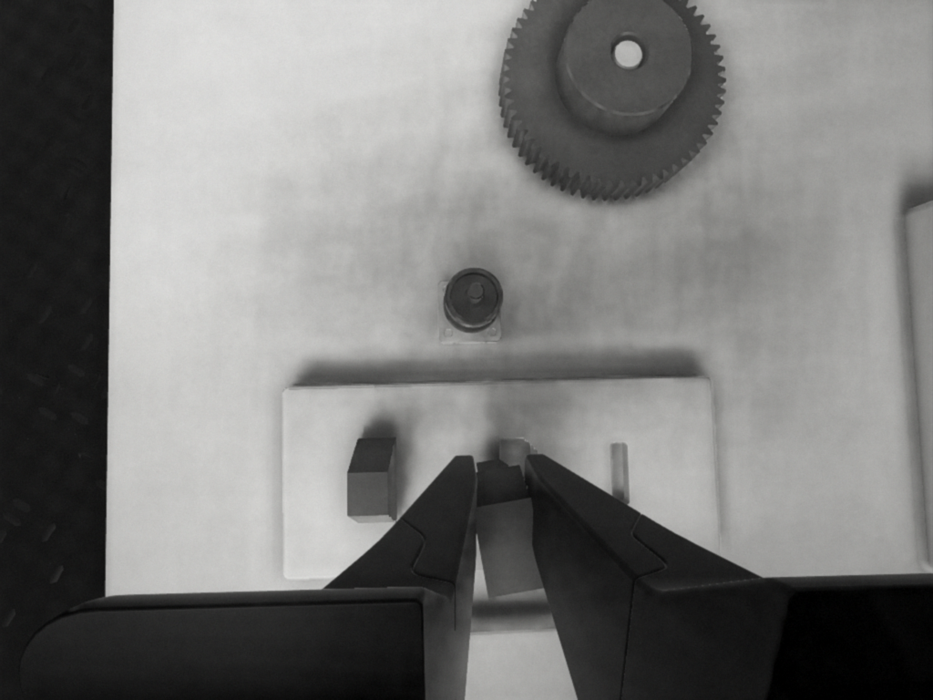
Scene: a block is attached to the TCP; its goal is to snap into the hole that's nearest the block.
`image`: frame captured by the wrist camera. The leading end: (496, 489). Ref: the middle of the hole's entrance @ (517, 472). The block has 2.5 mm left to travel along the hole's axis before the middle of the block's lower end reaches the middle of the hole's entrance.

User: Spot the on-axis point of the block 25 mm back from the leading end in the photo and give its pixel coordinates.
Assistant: (508, 545)
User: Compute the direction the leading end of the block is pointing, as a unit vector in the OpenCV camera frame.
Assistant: [-0.04, -0.19, 0.98]
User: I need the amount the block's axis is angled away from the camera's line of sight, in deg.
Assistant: 28°
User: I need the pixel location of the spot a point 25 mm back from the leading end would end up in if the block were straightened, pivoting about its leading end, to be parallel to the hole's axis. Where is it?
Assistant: (508, 518)
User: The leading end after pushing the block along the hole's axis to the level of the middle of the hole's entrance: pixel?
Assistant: (495, 487)
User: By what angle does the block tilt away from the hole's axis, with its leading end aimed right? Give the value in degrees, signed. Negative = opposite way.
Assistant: 0
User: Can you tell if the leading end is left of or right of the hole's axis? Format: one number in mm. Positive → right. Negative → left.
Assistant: -6.0
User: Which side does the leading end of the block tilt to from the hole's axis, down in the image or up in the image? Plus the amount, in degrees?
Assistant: Up, 14°
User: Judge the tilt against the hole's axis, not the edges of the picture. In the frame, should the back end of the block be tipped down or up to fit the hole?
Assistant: up
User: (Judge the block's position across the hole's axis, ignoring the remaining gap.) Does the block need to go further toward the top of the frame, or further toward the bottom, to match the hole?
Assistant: Further toward the top
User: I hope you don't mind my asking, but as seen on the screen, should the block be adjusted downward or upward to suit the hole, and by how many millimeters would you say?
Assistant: Upward, 3.7 mm
